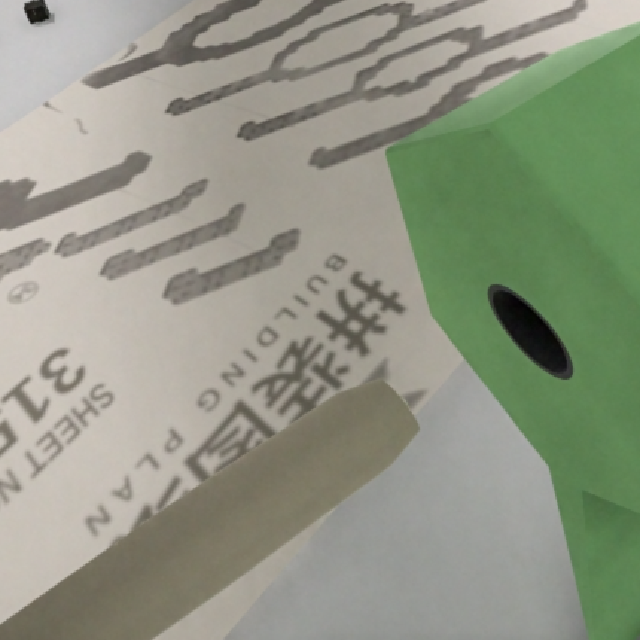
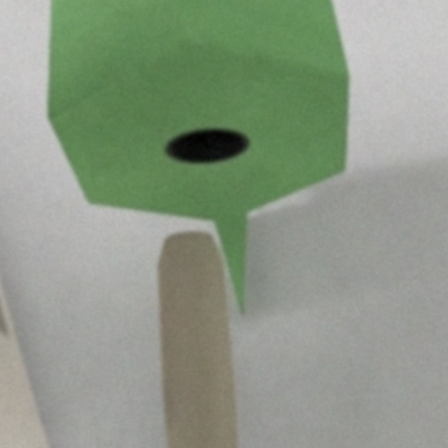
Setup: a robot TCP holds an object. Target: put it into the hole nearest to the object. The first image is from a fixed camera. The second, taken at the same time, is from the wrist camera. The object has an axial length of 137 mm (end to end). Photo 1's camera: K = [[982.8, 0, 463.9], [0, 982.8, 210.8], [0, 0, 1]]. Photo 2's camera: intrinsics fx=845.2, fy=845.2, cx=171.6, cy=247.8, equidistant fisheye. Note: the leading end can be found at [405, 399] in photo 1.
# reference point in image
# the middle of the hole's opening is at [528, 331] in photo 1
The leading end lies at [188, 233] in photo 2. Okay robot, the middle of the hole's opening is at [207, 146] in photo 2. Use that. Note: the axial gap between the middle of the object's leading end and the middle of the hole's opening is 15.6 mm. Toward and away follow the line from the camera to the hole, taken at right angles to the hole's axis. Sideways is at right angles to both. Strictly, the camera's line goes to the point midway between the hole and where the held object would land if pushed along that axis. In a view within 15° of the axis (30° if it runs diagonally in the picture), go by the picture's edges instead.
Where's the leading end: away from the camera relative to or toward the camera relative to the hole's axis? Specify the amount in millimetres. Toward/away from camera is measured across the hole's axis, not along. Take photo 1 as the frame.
Away, 6 mm
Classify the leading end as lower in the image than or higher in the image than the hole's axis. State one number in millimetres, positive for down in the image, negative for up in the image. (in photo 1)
-2
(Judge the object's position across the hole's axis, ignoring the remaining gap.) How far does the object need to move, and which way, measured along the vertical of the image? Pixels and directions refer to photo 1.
2 mm toward the bottom
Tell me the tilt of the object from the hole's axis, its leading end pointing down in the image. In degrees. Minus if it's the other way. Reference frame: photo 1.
0
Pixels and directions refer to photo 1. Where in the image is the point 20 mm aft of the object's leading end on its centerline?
[259, 502]
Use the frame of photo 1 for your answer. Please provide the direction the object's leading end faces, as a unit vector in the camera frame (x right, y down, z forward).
[0.78, -0.50, 0.38]
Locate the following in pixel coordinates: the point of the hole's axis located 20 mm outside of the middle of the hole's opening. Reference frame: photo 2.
[216, 244]
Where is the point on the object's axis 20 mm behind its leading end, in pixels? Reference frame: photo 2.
[195, 340]
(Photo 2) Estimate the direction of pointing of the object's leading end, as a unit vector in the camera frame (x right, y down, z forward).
[-0.05, -0.89, 0.45]
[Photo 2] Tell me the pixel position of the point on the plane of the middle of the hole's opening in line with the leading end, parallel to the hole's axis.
[182, 159]
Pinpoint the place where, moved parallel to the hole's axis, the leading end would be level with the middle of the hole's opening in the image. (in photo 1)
[506, 329]
